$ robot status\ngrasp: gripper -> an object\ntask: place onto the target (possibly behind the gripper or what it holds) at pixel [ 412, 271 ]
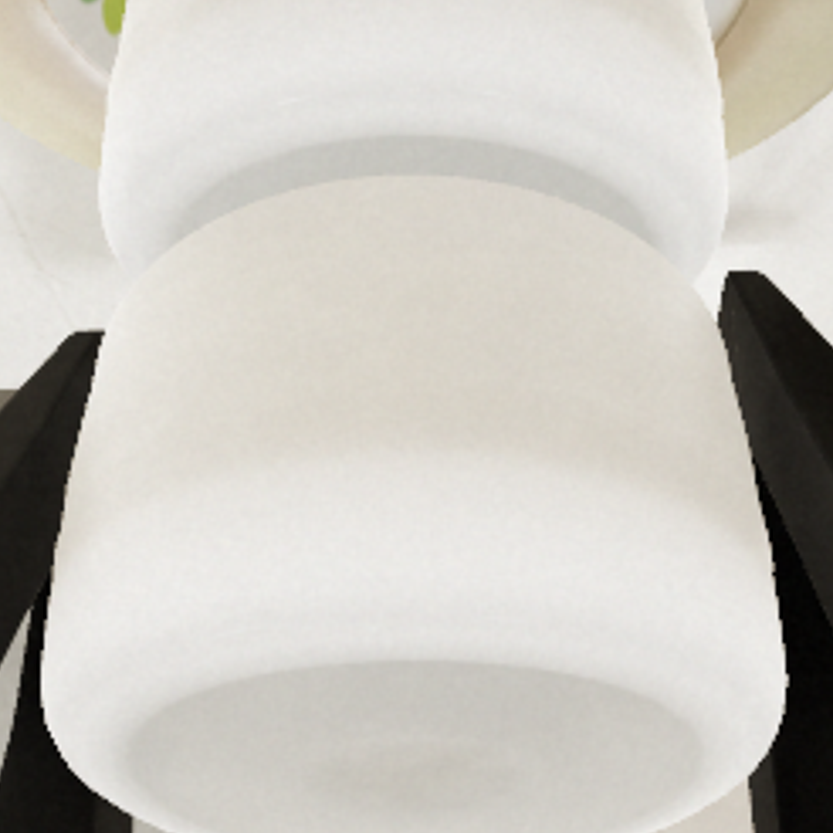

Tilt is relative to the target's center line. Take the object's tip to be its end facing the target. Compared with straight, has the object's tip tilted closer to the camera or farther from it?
Farther from the camera.

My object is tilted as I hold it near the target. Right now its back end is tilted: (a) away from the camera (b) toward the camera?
b

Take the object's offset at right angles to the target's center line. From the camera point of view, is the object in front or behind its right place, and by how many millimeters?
Behind, 6.8 mm

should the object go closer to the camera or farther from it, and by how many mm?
closer to the camera, 6.8 mm

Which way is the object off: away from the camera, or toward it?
away
